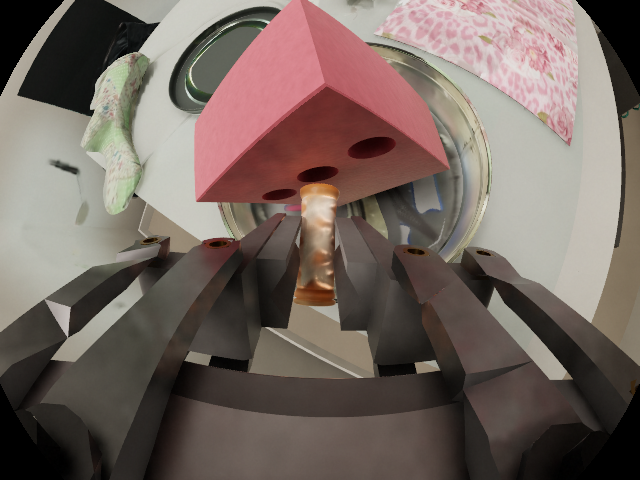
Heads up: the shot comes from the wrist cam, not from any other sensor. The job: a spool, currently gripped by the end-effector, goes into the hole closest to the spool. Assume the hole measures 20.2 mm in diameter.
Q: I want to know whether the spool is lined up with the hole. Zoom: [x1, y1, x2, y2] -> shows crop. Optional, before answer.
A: [250, 110, 450, 310]
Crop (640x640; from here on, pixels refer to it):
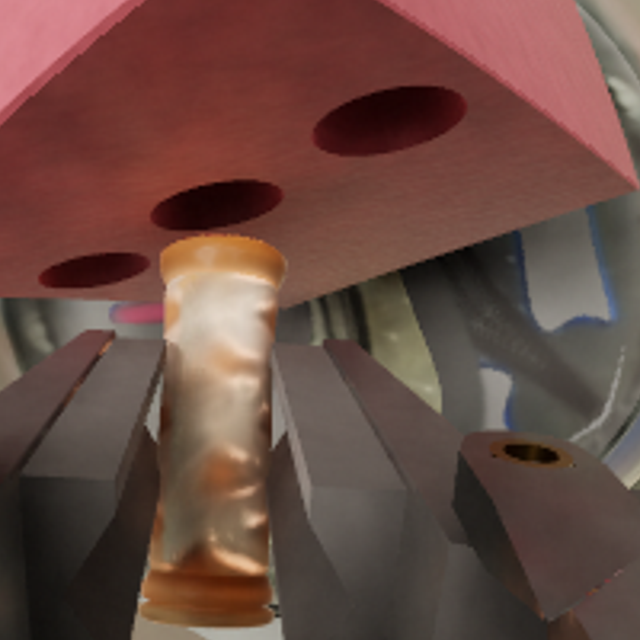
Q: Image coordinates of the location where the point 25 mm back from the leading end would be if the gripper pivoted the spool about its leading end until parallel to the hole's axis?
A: (252, 414)
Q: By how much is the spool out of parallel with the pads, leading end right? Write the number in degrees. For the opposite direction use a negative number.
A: 0
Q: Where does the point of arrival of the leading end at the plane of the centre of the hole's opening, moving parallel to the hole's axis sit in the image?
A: (216, 221)
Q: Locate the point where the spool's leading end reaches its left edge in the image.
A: (161, 256)
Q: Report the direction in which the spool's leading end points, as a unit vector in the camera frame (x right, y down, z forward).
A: [0.05, -0.99, 0.15]
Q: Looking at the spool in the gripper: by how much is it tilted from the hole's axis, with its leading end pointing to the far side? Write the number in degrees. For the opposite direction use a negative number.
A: 5
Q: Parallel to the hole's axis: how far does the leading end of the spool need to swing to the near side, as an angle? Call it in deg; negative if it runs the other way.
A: 5
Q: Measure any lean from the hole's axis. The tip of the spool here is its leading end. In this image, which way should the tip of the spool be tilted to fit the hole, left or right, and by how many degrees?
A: Left, 12 degrees
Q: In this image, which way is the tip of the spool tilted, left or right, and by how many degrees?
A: Right, 12 degrees
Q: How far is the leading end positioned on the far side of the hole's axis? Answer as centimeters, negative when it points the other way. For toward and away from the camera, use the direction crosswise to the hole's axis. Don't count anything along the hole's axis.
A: 0.65
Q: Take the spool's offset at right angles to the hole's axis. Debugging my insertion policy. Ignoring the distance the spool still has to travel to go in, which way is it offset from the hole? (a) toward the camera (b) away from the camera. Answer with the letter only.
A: b
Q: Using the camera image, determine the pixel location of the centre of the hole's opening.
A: (217, 207)
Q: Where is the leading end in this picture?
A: (223, 256)
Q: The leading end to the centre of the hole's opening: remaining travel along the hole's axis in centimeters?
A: 0.60 cm
